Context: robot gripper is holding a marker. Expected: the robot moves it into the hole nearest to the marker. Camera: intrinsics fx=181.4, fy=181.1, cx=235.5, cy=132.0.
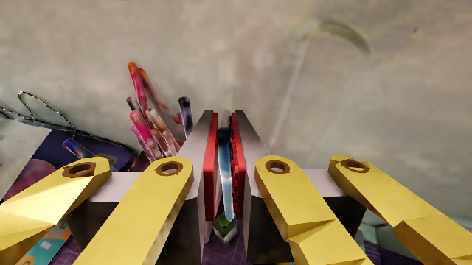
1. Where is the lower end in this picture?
(230, 221)
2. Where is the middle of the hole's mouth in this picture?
(223, 222)
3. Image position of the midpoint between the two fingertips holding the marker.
(223, 130)
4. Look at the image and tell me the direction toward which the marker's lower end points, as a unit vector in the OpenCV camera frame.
[0.00, 0.73, 0.68]
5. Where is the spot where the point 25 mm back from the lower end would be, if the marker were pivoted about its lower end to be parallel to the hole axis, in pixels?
(229, 214)
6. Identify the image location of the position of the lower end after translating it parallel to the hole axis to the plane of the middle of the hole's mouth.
(230, 222)
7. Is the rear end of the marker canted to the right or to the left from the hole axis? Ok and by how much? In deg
1° left
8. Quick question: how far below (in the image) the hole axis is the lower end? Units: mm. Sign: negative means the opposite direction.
-0.5
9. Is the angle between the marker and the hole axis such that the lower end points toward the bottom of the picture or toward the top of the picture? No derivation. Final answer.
Down
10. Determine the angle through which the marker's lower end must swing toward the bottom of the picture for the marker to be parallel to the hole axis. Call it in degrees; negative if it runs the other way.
-8
